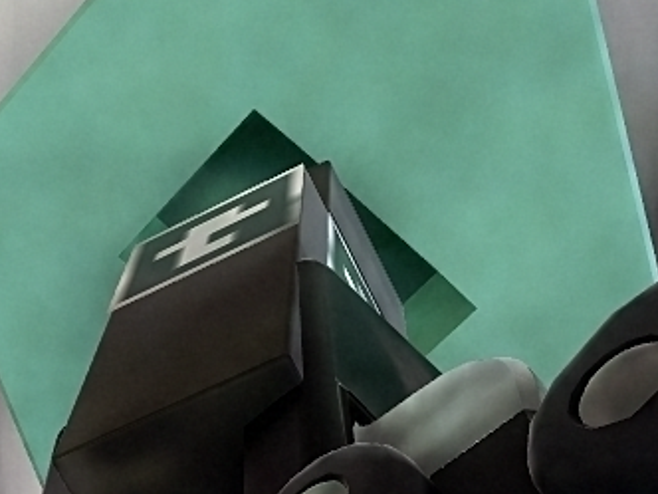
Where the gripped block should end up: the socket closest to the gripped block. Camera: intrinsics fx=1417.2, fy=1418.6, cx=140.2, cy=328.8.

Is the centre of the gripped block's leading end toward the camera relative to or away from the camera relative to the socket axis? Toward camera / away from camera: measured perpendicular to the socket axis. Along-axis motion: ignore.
Toward
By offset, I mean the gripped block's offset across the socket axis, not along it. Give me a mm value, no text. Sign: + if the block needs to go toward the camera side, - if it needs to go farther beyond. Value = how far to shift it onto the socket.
-3
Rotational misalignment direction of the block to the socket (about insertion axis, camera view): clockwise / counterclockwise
clockwise
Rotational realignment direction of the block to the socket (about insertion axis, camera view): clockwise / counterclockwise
counterclockwise
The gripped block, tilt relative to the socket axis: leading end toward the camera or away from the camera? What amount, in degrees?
Away, 2°
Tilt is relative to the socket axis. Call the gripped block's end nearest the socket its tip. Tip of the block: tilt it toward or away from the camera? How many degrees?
Toward, 2°
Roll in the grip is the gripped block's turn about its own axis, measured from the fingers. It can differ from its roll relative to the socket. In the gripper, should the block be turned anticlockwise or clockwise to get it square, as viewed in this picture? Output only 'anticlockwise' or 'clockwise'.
anticlockwise
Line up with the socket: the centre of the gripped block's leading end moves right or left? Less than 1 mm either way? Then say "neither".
neither
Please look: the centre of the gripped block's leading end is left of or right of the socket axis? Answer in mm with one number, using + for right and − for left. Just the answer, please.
-1
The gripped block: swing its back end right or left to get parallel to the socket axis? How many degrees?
0°
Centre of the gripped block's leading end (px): (290, 270)
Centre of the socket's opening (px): (295, 282)
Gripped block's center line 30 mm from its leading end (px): (280, 374)
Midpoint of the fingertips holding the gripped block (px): (268, 423)
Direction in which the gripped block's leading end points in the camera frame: [0.13, -0.37, 0.92]
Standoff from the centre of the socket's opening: 3 mm
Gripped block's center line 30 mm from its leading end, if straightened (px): (280, 382)
